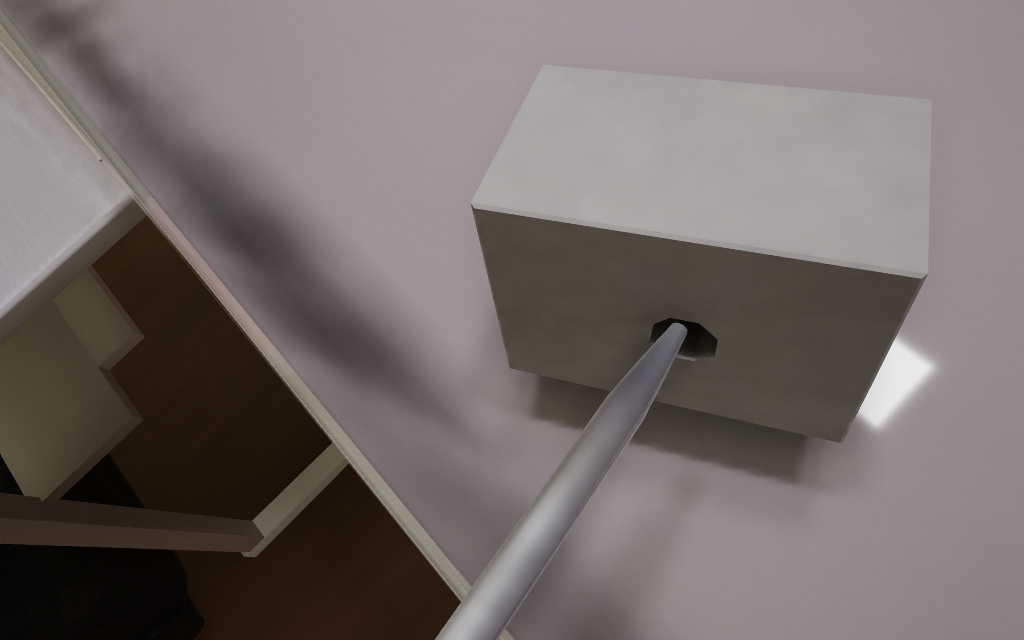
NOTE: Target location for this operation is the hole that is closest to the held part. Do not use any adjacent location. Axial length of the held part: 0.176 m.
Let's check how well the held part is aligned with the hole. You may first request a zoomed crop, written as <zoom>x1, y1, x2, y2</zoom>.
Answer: <zoom>530, 260, 850, 580</zoom>
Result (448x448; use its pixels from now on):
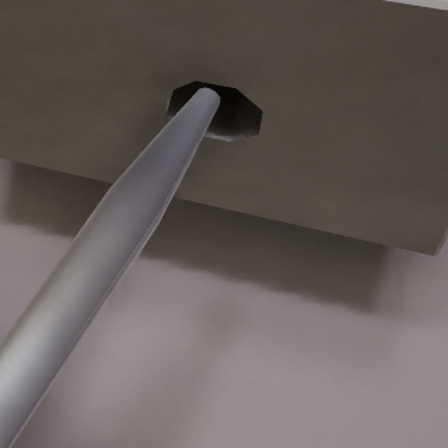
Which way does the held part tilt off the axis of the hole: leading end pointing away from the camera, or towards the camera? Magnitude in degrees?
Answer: towards, 1°
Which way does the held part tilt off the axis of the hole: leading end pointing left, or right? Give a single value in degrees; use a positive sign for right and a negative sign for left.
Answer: 16
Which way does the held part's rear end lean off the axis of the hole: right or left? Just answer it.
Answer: left
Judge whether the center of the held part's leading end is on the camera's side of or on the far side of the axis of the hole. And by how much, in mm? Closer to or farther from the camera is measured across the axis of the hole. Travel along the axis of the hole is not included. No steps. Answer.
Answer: camera's side, 9.4 mm
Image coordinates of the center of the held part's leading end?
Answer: (211, 93)
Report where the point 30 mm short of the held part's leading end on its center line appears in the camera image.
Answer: (73, 296)
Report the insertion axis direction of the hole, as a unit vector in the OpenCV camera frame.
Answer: [0.33, -0.77, 0.54]
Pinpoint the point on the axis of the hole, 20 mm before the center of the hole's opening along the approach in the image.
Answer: (177, 252)
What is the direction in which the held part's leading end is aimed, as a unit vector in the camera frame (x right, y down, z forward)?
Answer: [0.57, -0.68, 0.45]
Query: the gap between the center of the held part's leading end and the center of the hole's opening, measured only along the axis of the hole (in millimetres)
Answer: 4.0 mm
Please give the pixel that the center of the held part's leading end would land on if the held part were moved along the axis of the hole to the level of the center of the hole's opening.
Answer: (218, 67)
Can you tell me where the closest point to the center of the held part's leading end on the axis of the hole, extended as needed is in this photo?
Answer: (206, 139)
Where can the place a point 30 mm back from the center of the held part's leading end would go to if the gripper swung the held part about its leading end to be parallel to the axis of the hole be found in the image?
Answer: (150, 329)
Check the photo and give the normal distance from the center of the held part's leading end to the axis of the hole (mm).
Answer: 9.4 mm
